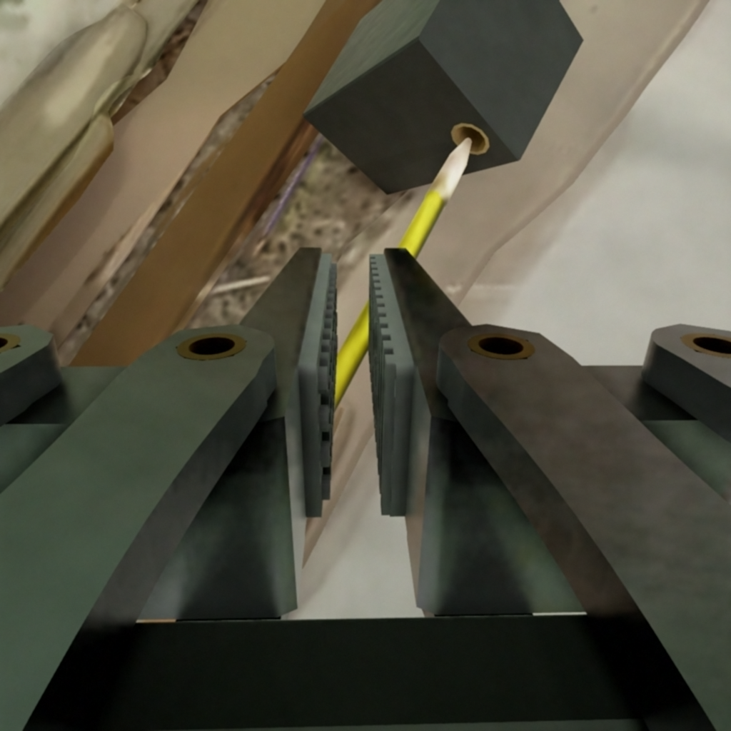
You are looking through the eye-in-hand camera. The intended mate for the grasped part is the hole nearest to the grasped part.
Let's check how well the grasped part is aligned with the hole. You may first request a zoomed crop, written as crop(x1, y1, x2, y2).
crop(370, 100, 530, 260)
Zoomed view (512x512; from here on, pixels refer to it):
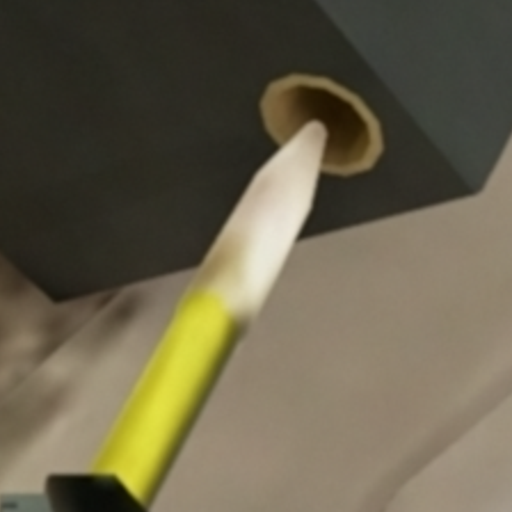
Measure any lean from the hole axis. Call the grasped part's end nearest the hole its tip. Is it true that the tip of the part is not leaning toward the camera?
Yes
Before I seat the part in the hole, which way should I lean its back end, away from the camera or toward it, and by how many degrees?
Away from the camera, by 13.9 degrees.
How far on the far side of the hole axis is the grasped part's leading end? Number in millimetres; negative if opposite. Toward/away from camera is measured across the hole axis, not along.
0
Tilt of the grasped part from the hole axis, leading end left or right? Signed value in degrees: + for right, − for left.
-0.1
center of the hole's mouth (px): [320, 126]
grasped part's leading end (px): [316, 131]
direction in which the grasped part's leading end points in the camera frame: [0.43, -0.82, 0.38]
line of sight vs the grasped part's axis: 42.1°
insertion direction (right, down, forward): [0.47, -0.87, 0.14]
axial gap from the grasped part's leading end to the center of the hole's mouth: 1 mm
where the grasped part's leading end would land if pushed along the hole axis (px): [319, 124]
